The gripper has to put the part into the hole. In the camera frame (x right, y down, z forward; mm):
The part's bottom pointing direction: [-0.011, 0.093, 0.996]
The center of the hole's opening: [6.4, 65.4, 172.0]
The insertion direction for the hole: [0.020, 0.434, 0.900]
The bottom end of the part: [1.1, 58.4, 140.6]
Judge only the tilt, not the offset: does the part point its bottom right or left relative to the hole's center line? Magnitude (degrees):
2° left

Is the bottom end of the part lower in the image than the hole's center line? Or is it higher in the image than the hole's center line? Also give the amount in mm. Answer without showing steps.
7.4 mm lower

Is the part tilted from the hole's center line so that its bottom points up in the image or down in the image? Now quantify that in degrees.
20° up

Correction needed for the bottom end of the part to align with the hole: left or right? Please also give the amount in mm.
4.6 mm right
